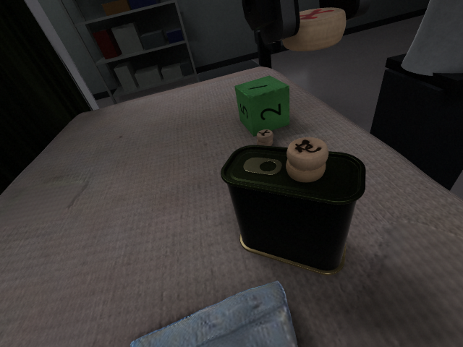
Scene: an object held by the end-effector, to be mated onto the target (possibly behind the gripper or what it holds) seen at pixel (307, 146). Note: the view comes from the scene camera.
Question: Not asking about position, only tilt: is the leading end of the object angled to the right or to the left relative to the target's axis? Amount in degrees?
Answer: Left, 2°
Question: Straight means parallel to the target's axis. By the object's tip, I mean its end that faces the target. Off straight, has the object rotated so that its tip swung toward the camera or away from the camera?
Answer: Away from the camera
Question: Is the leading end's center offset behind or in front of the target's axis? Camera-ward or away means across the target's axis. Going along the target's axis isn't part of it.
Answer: In front
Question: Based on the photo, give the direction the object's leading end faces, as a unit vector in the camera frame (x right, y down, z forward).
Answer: [0.17, 0.71, 0.68]
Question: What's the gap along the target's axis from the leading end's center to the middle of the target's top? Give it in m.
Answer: 0.058 m
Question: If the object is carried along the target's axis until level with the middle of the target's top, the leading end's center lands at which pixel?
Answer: (307, 152)
